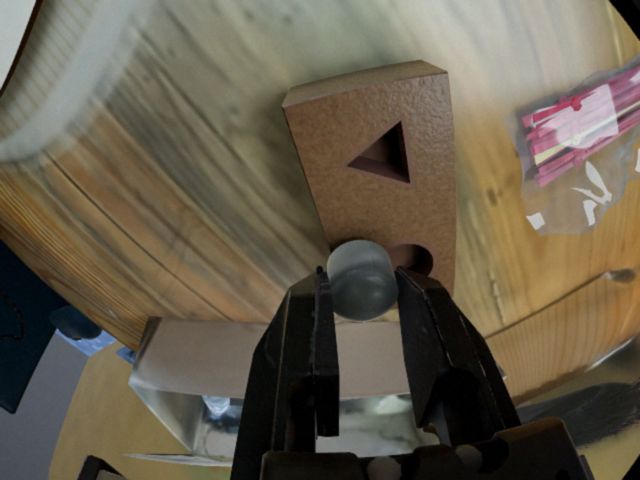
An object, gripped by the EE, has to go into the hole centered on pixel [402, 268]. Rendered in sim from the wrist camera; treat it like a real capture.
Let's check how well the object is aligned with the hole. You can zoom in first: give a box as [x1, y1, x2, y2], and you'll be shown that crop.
[190, 110, 470, 390]
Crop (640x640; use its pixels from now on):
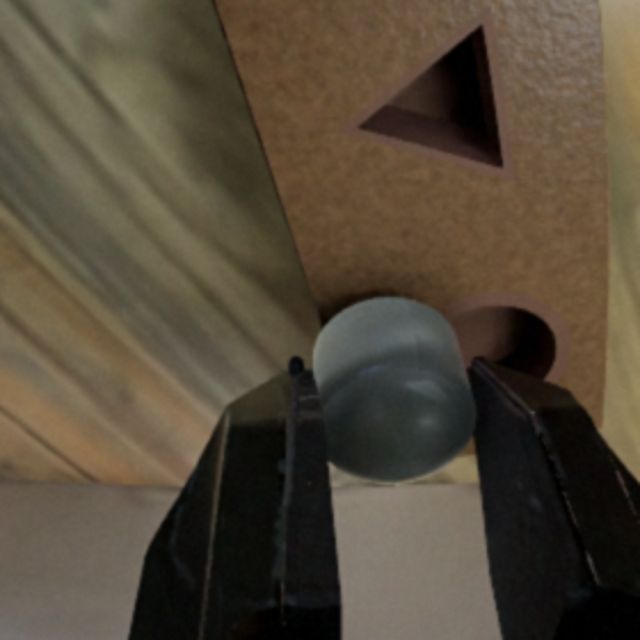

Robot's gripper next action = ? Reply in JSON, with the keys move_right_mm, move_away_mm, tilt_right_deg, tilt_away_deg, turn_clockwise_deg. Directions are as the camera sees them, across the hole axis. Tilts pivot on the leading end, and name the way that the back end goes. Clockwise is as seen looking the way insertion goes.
{"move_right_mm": 15.2, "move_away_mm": 9.1, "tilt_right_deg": -2, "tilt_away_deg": 7, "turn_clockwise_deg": 0}

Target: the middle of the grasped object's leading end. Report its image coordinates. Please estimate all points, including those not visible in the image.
[386, 356]

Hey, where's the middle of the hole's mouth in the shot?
[486, 361]

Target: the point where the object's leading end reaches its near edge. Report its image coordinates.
[370, 296]

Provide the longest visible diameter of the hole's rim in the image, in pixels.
145

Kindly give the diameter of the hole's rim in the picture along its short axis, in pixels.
101

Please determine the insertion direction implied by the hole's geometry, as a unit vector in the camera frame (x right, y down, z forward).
[0.01, -0.63, 0.78]

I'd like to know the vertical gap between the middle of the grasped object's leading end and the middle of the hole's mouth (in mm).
3.8

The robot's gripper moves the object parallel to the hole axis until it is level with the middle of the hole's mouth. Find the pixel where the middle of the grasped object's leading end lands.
[384, 339]

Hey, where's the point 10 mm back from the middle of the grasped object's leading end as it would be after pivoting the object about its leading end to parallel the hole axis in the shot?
[391, 406]
